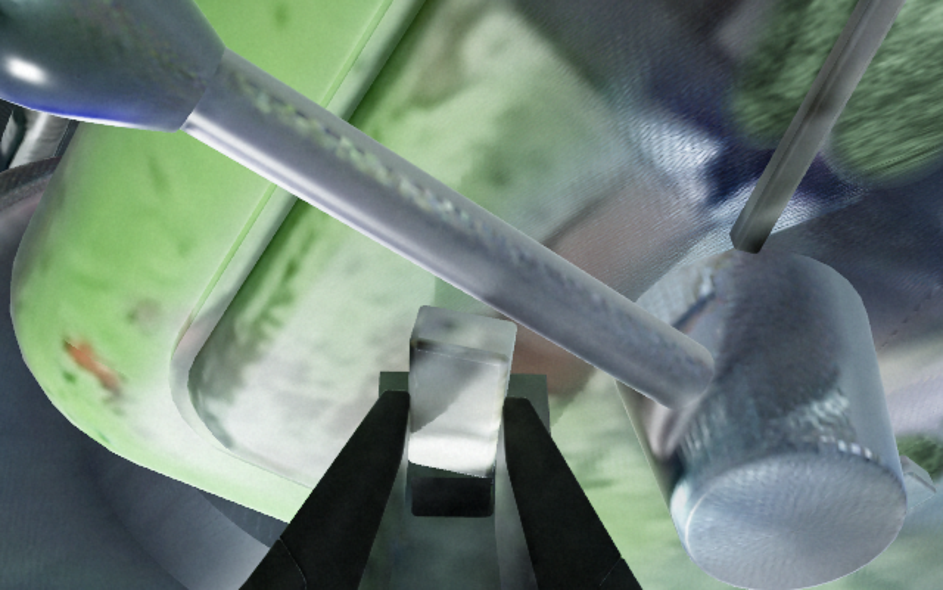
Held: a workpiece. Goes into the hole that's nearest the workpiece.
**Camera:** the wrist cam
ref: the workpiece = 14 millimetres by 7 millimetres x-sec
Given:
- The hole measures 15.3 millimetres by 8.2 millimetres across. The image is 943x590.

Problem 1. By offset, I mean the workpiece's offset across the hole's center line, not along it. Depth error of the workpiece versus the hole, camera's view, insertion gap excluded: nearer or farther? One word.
nearer
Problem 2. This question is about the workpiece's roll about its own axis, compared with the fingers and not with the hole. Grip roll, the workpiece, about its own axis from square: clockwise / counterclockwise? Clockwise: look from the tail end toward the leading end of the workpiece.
Clockwise
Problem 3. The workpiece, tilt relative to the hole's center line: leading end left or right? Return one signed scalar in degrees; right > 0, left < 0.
0
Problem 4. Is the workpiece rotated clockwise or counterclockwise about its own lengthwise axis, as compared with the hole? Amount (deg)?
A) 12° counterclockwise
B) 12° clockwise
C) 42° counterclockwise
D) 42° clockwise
B
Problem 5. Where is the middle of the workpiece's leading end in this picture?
x=453, y=454
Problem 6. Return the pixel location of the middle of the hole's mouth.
x=452, y=497
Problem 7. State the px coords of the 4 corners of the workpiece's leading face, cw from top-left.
x=416, y=428, x=499, y=445, x=491, y=482, x=406, y=464
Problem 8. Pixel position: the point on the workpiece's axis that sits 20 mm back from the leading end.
x=458, y=385
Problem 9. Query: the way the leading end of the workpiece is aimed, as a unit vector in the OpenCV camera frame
[-0.06, 0.63, 0.77]
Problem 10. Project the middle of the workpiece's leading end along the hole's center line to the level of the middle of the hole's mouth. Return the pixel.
x=448, y=526
